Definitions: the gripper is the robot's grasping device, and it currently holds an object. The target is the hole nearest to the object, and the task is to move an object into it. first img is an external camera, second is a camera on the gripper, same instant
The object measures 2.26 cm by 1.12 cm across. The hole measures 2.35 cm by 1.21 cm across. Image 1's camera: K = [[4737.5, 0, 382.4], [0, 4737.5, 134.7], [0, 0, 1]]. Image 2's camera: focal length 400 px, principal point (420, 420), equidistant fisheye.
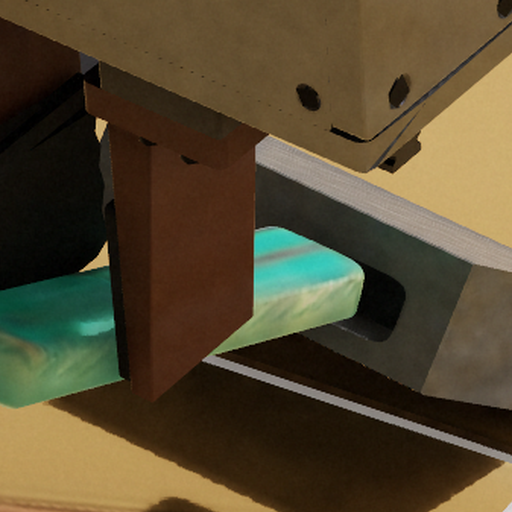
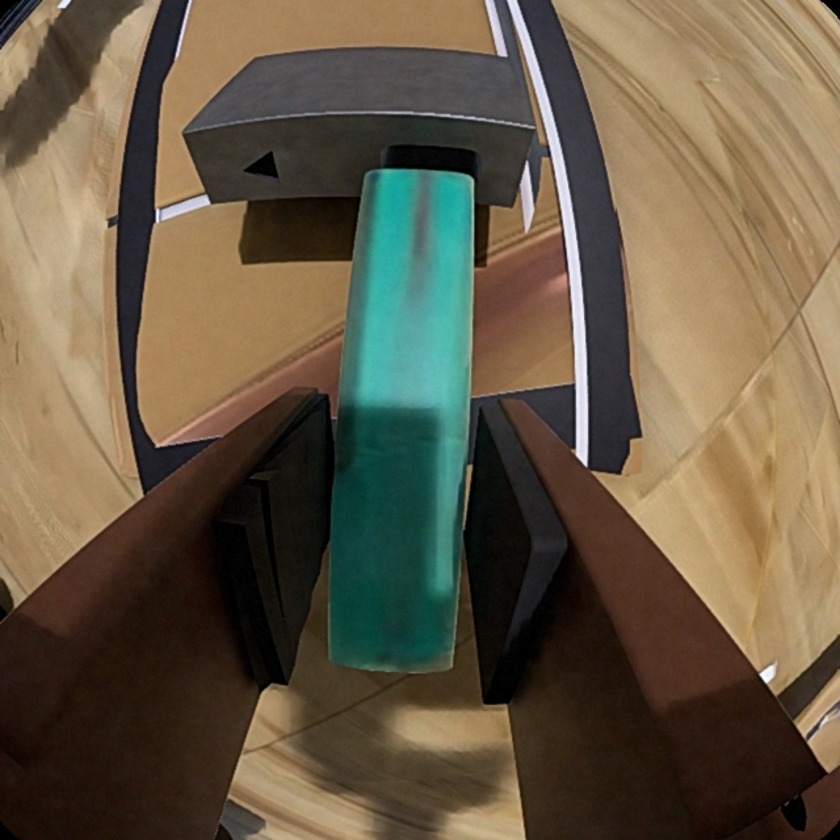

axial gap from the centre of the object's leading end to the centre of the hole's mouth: 9.2 mm
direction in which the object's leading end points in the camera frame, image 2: [0.06, -0.99, 0.09]
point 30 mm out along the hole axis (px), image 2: (425, 254)
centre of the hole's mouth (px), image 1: (345, 292)

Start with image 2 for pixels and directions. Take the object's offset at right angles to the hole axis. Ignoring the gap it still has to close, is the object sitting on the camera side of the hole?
Yes
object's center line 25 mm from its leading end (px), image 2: (411, 282)

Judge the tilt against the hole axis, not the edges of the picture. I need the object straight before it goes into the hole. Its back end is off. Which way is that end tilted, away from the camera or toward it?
Away from the camera.

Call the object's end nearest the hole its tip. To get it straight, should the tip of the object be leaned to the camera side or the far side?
Lean it 15° to the far side.
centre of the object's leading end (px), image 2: (419, 180)
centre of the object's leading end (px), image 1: (314, 270)
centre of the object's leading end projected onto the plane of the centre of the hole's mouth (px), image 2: (421, 158)
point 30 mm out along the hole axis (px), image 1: (260, 275)

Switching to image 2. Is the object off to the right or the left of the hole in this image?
The left

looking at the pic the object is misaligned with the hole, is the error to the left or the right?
to the left
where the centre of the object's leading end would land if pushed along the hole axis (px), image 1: (339, 275)
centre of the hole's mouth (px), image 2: (430, 167)

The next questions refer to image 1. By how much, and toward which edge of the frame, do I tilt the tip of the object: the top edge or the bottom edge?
15° toward the bottom edge

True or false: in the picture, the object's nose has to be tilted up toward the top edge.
False
